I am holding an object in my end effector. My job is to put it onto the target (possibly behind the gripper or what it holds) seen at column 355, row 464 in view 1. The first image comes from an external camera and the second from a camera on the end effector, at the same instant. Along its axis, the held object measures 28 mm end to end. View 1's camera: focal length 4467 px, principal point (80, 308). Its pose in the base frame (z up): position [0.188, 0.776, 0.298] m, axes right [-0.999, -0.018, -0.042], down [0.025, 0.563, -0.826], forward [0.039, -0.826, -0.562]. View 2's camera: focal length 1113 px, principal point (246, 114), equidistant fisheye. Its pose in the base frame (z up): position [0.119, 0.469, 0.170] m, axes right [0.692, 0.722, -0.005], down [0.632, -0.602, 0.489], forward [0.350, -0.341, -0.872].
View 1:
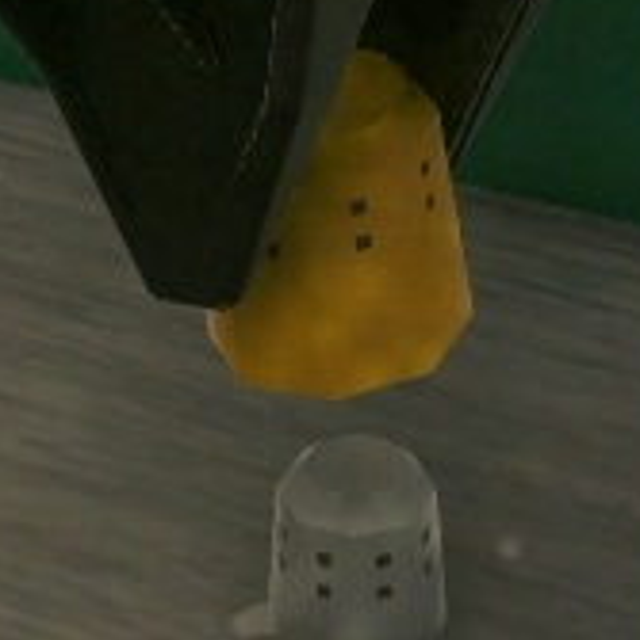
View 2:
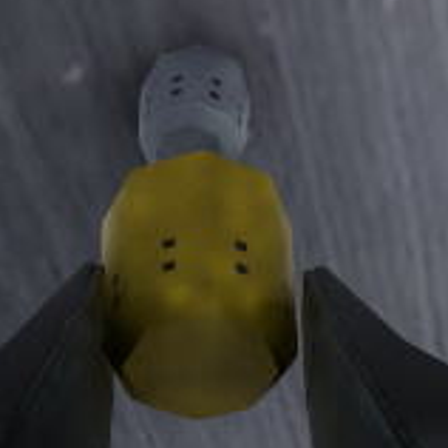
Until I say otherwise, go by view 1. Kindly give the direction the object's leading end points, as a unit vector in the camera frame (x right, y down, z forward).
[0.14, 0.83, 0.54]

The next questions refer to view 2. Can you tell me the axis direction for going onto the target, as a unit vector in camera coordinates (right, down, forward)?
[0.01, -0.49, 0.87]

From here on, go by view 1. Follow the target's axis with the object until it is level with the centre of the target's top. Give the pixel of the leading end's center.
(342, 471)

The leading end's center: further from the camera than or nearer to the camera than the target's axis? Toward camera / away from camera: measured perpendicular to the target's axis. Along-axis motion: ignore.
nearer

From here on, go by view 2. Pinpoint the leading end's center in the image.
(197, 225)

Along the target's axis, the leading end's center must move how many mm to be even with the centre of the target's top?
18 mm

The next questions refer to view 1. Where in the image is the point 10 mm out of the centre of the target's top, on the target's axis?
(355, 386)

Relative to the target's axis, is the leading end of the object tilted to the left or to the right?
right

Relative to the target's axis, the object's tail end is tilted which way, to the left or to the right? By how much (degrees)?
left, 6°

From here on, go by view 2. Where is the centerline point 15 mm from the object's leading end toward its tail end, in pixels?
(198, 298)

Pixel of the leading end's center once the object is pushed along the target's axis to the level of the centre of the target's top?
(202, 157)

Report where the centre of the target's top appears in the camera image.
(190, 156)

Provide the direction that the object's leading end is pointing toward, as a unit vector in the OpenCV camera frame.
[-0.05, -0.56, 0.83]

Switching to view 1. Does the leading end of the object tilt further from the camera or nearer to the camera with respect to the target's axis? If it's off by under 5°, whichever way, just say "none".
none

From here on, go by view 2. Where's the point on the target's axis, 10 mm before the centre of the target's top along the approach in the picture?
(186, 191)

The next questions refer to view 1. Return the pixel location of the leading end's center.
(340, 327)
